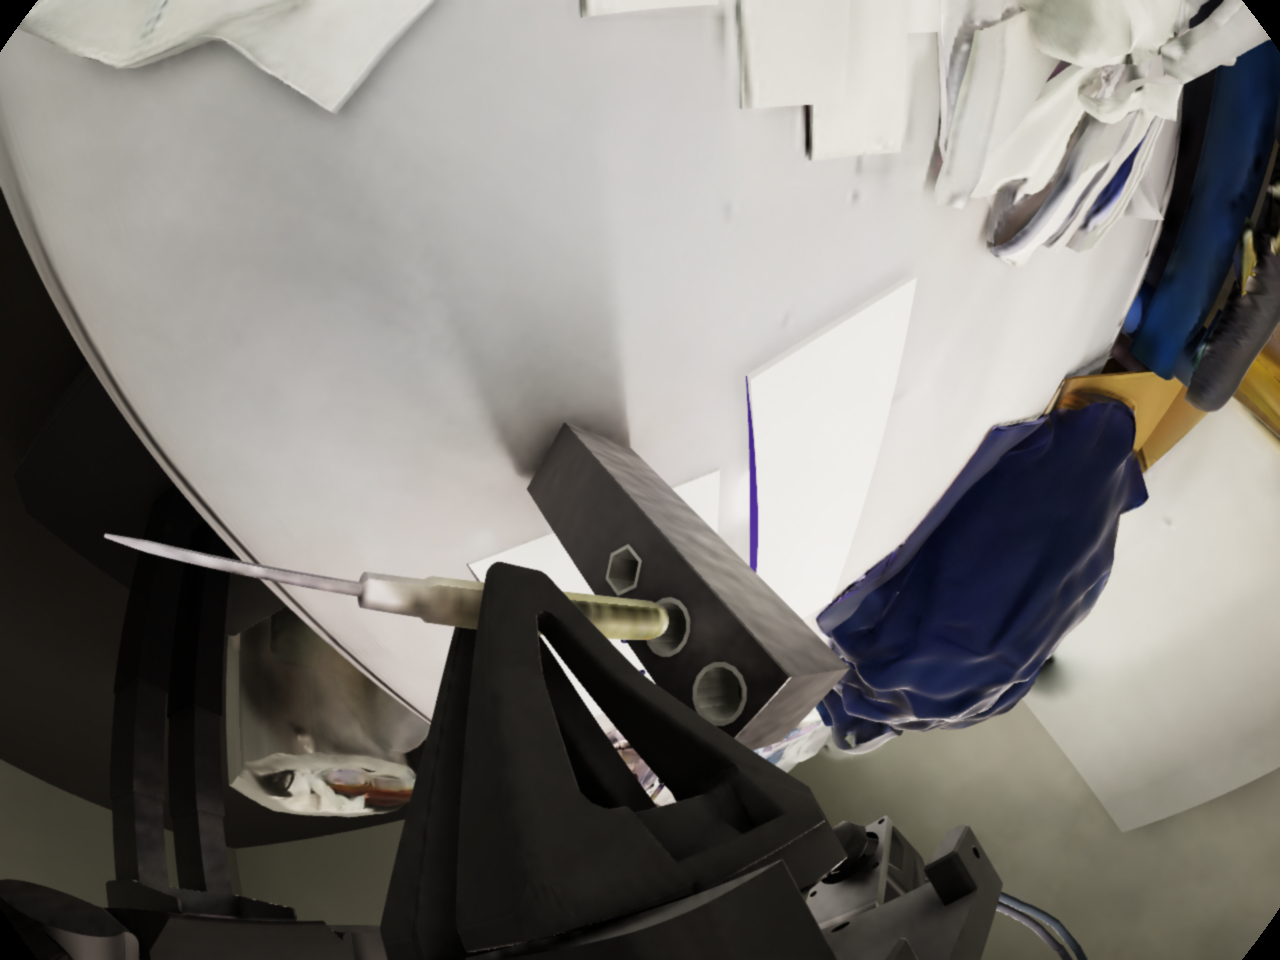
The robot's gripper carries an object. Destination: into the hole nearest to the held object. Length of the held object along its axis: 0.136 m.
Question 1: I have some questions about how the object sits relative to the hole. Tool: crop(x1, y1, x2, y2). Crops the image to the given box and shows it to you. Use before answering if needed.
crop(540, 540, 730, 730)
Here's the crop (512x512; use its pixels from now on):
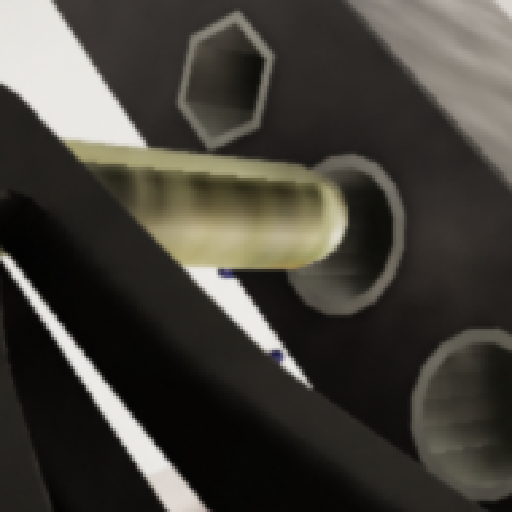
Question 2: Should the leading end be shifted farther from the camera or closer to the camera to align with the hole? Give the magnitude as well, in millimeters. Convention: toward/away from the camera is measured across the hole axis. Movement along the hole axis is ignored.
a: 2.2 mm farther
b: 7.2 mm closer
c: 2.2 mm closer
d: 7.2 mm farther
a
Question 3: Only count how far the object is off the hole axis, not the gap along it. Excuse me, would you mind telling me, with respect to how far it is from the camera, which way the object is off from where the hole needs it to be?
Too near the camera
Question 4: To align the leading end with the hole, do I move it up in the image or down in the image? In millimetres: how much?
down, 1.6 mm
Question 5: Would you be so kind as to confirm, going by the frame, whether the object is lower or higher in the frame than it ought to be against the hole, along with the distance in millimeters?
Higher, 1.6 mm
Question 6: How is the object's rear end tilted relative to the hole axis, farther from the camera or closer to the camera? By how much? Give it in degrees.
closer, 3 degrees
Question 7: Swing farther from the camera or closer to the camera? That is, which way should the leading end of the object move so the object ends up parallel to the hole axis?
closer
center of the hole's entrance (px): (340, 234)
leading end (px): (322, 219)
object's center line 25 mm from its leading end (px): (154, 208)
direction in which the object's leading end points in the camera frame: [0.66, 0.24, 0.71]
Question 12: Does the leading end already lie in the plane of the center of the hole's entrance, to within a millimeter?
no
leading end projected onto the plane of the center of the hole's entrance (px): (356, 221)
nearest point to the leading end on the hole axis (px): (306, 232)
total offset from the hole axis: 2.7 mm
